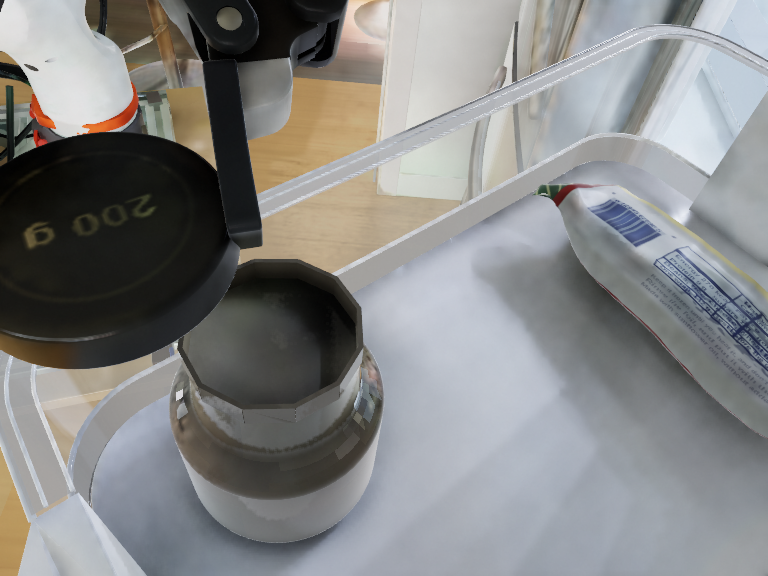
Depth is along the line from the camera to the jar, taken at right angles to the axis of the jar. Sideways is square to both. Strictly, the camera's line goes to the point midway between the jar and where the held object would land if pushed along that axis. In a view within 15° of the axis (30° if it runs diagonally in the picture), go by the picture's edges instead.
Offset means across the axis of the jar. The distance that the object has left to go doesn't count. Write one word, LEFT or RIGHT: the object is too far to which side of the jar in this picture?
LEFT
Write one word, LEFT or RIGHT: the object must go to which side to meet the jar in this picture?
RIGHT
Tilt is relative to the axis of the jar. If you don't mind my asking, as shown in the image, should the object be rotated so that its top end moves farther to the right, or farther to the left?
Its top end should move 2° farther to the right.
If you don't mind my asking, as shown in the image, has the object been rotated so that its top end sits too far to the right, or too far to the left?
Its top end sits 2° too far to the left.
